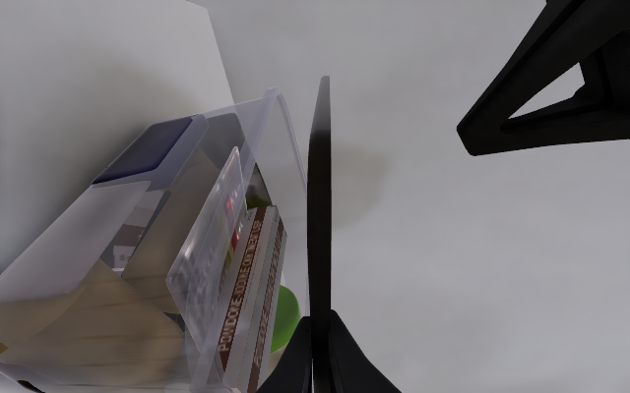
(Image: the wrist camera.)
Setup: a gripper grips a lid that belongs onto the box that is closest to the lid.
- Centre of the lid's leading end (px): (319, 206)
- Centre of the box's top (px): (292, 236)
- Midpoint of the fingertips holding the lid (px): (318, 327)
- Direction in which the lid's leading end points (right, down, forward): [-1.00, 0.00, 0.05]
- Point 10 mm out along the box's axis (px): (310, 234)
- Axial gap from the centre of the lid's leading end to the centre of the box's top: 16.3 mm
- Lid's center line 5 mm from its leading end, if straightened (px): (327, 205)
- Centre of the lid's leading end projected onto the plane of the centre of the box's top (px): (293, 209)

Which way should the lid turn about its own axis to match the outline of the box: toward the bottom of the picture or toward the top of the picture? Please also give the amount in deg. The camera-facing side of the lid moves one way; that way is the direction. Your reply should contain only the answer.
Down, 11 deg

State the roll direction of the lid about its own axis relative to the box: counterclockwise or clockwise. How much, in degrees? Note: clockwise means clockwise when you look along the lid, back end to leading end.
Clockwise, 11 deg

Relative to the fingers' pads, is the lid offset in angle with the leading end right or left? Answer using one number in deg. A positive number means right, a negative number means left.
-87

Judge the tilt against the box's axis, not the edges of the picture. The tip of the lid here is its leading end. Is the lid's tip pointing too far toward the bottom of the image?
No

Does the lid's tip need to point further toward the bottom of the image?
Yes

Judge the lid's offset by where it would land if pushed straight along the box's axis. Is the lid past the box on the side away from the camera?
Yes

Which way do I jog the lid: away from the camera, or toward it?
toward

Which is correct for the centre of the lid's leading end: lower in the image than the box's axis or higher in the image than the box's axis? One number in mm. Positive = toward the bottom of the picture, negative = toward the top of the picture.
-15.8

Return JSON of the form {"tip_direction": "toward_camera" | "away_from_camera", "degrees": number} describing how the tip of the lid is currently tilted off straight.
{"tip_direction": "toward_camera", "degrees": 5}

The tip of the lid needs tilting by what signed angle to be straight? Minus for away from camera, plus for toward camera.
-5°
